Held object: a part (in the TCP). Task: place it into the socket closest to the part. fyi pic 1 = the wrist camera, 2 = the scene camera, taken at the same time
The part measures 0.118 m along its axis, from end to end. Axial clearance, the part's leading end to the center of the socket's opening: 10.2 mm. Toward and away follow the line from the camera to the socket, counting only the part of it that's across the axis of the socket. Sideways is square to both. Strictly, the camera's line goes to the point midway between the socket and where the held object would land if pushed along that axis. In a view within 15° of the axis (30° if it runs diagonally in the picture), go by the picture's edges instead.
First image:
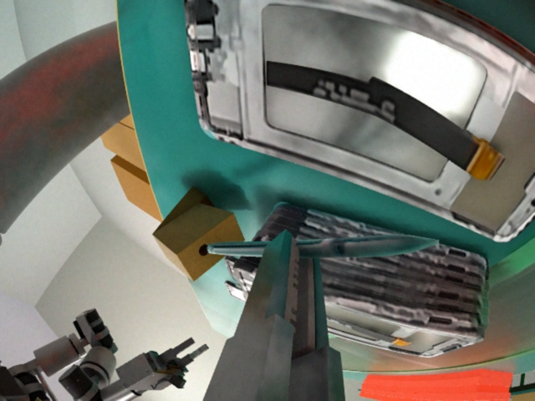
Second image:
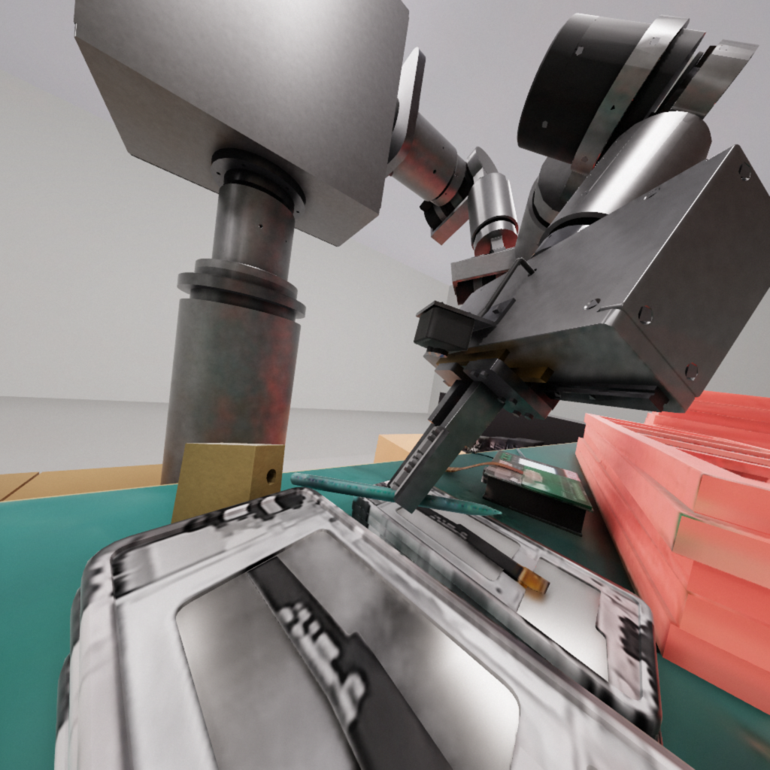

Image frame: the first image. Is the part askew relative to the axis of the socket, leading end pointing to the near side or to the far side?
Far side
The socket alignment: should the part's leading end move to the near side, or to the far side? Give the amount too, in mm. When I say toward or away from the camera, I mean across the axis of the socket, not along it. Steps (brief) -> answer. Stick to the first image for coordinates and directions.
The first image: leading end at (210, 247), socket at (204, 249)
The second image: leading end at (292, 478), socket at (271, 476)
Let g be the gap along the axis, d the offset away from the first image's camera, and s the offset downward in the first image
s ≈ -2.9 mm
In the first image it looks 2.6 mm out along the axis: 0.57 g + 0.82 d + 0.01 s = 2.6
In the second image it looks 10.9 mm out along the axis: 0.77 g - 0.5 d - 0.39 s = 10.9
Solving: g = 10.2 mm, d = -3.9 mm
=> Far side, 3.9 mm
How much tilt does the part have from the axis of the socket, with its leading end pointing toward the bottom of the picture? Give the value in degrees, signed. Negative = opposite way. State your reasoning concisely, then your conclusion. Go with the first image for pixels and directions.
Leading end at (210, 247)
50 mm back along its center line: (268, 248)
If it were straight, that would be at (268, 277)
The difference has a component of 25.0 px toward the top of the picture
At about 2.25 px/mm, that's 25.0 / 2.25 = 11.1 mm
Its back end leans asin(11.1 / 50) = 13° that way, so its leading end points toward the bottom of the picture
=> 13
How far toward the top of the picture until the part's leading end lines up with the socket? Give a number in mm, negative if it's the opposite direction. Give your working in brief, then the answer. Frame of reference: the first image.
Leading end at (210, 247), socket at (204, 249)
Gap along the axis ≈ 10.2 mm
Pushed straight in, it lands at (202, 243)
Its miss has a component of 4.4 px toward the top of the picture
Scale that way ≈ 1.54 px/mm
Offset = 4.4 / 1.54 = 2.9 mm
=> -2.9
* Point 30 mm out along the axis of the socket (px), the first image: (231, 265)
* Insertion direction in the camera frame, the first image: [-0.70, -0.12, 0.71]
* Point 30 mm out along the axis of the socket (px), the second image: (317, 480)
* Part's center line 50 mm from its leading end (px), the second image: (377, 492)
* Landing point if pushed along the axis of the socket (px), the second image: (277, 477)
